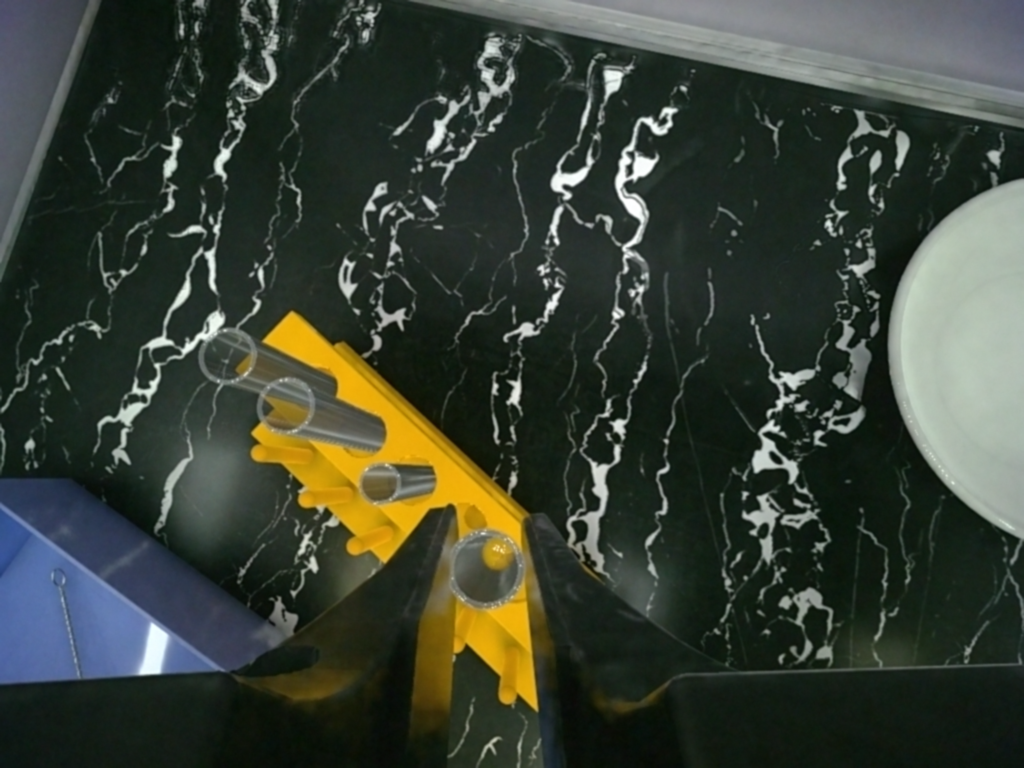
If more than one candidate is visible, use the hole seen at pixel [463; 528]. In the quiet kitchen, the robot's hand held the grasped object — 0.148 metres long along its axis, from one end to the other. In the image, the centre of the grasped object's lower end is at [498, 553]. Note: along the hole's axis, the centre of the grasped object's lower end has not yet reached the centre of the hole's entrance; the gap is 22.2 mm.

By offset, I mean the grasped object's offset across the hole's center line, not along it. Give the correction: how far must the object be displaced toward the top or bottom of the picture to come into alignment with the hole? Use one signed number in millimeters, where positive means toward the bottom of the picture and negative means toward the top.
-8.3 mm

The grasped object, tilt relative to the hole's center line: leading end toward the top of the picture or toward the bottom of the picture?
down

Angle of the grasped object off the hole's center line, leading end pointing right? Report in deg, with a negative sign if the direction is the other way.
-1.8

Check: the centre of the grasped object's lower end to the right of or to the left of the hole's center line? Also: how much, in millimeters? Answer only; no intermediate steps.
17.3 mm right
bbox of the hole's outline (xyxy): [438, 503, 487, 553]
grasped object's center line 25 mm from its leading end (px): [497, 554]
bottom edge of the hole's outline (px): [462, 553]
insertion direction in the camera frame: [0.03, 0.14, 0.99]
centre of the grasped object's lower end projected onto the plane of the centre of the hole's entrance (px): [501, 547]
